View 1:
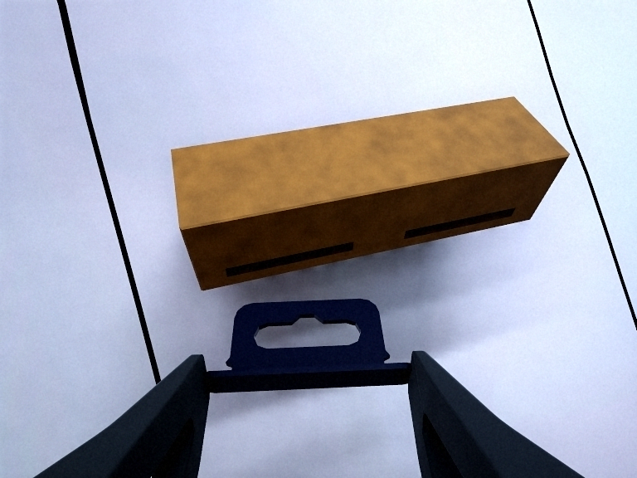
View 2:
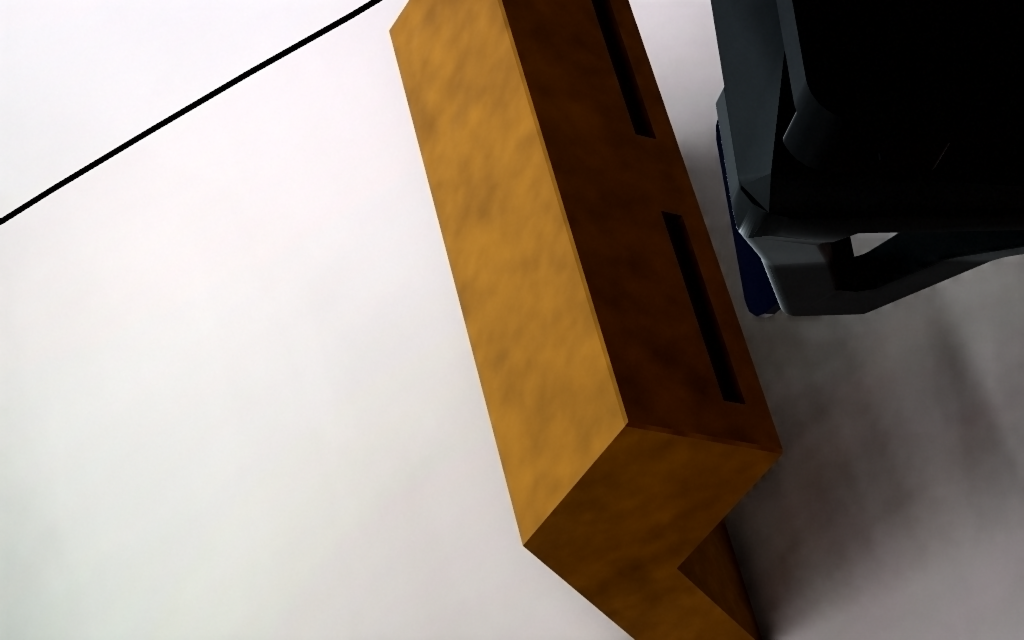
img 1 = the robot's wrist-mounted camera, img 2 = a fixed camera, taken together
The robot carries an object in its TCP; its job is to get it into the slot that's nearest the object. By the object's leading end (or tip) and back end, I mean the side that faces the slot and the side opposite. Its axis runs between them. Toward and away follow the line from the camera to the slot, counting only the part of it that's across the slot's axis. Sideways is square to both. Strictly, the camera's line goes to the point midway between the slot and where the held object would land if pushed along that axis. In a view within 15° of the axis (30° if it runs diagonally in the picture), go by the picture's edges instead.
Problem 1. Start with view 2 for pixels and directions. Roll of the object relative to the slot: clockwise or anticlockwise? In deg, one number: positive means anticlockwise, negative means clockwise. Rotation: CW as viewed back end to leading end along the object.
1.3

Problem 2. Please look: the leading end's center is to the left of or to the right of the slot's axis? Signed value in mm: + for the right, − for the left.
-5.2

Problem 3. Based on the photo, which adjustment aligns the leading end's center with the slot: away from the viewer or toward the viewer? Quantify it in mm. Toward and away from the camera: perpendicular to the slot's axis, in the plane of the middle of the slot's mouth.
away, 5.5 mm

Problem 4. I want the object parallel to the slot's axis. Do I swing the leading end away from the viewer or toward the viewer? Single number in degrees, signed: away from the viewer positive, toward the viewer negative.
-13.5

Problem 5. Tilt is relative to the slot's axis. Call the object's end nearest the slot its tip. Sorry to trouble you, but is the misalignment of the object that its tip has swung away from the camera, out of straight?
Yes

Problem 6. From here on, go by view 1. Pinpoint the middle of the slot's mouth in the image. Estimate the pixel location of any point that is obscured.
(291, 259)

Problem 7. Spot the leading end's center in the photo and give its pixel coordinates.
(306, 302)

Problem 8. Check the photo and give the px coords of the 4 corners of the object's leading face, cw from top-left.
(241, 303), (371, 298), (370, 301), (242, 306)

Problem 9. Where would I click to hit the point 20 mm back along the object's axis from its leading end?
(308, 365)

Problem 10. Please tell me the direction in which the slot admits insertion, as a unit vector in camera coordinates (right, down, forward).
[-0.27, -0.75, 0.60]

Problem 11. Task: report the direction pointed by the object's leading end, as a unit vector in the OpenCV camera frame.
[-0.04, -0.72, 0.69]

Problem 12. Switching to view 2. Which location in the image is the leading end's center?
(734, 219)

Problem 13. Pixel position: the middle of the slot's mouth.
(702, 305)

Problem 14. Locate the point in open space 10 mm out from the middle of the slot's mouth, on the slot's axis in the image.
(732, 269)

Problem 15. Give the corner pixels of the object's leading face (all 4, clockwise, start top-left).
(713, 123), (722, 124), (756, 318), (747, 317)

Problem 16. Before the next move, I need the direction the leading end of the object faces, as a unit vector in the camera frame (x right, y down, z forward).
[-0.44, 0.44, 0.78]

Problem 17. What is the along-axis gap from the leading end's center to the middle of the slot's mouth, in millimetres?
21.8 mm

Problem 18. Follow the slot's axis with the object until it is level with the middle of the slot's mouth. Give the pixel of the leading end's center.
(667, 299)

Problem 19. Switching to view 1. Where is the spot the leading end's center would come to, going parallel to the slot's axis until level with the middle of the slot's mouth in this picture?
(289, 245)

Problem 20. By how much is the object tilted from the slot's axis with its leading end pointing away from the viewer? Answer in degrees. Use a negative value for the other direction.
7.3

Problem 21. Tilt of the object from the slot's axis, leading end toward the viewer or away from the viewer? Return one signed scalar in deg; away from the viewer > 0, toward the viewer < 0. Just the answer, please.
7.3
